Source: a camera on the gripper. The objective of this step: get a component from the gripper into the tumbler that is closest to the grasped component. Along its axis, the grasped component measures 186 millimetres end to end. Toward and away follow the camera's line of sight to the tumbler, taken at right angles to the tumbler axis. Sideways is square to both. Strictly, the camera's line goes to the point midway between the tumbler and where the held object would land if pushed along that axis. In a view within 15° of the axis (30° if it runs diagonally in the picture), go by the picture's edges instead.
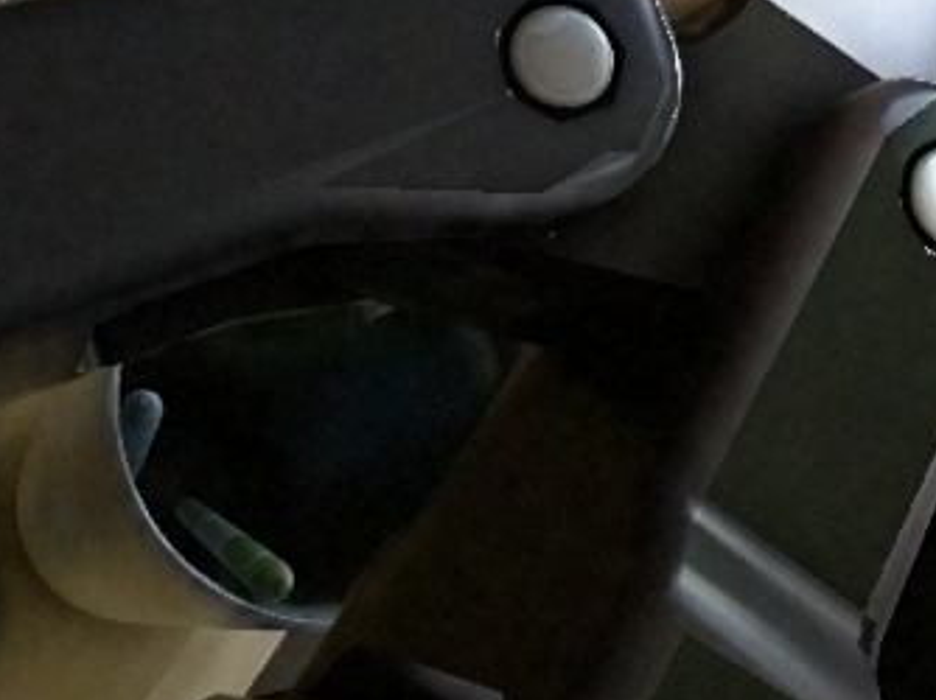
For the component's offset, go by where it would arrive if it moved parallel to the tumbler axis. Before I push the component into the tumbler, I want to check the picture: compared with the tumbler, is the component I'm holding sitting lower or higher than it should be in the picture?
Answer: higher

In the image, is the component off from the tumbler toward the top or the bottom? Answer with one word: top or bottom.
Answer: top
